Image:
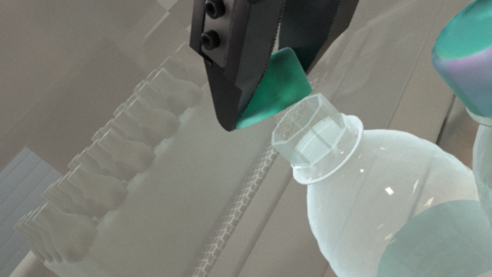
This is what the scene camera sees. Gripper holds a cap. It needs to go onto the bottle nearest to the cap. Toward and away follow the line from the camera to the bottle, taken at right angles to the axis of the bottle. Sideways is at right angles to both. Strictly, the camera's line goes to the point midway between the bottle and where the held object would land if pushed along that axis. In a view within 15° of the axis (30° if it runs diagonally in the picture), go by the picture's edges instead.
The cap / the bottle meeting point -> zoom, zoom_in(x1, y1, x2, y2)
zoom_in(230, 40, 370, 180)
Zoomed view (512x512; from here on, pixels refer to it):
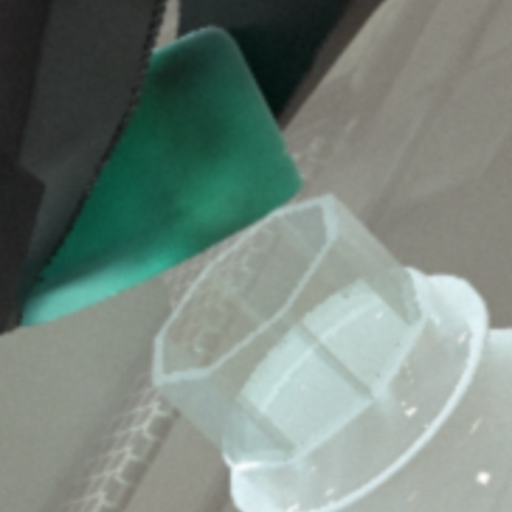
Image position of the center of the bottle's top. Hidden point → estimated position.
(242, 288)
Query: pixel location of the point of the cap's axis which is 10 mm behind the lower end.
(115, 163)
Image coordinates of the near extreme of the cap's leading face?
(181, 263)
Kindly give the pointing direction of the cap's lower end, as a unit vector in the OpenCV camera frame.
[0.45, 0.89, 0.12]
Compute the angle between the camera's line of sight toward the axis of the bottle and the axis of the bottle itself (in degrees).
70
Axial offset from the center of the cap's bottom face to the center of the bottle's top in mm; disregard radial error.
7.8 mm
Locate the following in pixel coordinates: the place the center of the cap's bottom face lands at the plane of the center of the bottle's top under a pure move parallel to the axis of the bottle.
(214, 309)
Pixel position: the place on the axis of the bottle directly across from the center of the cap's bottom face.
(188, 234)
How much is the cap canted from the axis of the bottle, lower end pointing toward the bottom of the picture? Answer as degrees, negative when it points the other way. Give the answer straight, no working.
19
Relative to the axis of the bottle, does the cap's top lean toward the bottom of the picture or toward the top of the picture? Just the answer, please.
Up
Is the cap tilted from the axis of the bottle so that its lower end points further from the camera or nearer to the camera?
Nearer
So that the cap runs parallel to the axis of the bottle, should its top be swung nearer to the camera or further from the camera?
Nearer
